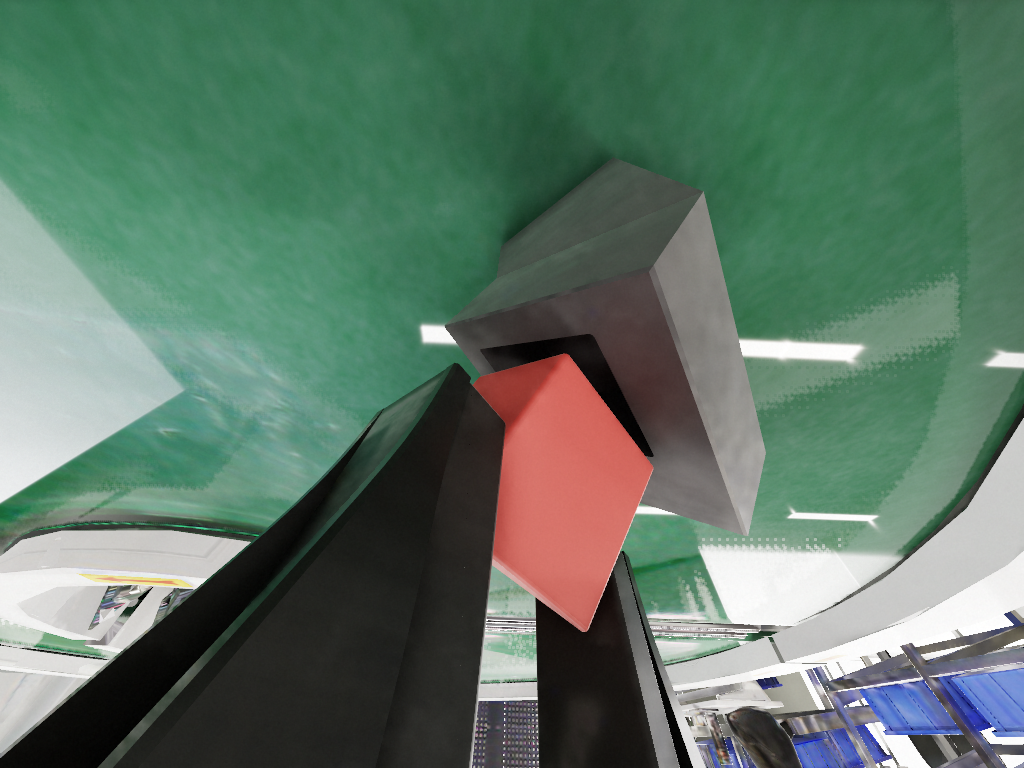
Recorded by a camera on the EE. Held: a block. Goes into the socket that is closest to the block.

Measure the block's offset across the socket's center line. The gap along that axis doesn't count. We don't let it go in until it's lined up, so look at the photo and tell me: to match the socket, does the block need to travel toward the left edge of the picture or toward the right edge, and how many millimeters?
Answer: Toward the left edge, 1.8 mm
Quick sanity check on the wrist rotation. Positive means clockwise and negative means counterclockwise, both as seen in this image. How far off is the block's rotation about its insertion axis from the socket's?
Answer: -9.1°
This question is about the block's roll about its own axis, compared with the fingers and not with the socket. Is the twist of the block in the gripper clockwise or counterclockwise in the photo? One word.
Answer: counterclockwise
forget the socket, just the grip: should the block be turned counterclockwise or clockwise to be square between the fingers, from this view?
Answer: clockwise
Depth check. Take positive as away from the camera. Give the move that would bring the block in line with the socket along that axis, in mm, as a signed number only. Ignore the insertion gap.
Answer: -1.6
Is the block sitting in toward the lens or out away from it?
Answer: out
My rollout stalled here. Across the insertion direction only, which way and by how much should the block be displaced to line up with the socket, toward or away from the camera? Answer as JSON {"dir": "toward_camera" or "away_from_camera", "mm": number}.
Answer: {"dir": "toward_camera", "mm": 1.6}
